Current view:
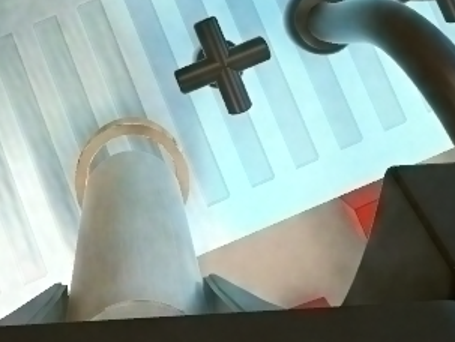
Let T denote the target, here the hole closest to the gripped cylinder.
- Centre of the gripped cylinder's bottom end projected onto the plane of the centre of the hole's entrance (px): [132, 172]
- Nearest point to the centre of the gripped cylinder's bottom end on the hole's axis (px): [132, 211]

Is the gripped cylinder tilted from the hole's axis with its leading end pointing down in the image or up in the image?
Up

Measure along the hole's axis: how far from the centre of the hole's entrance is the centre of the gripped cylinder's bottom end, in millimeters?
Unclear from nearly end-on: about 17 to 45 mm. A side view would settle it.
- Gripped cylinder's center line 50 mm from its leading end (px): [136, 279]

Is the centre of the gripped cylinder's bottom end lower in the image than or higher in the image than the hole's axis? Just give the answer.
Higher

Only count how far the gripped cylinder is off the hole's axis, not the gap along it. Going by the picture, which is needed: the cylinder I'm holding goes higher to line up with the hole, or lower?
lower
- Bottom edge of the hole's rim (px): [132, 231]
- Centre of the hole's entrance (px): [132, 182]
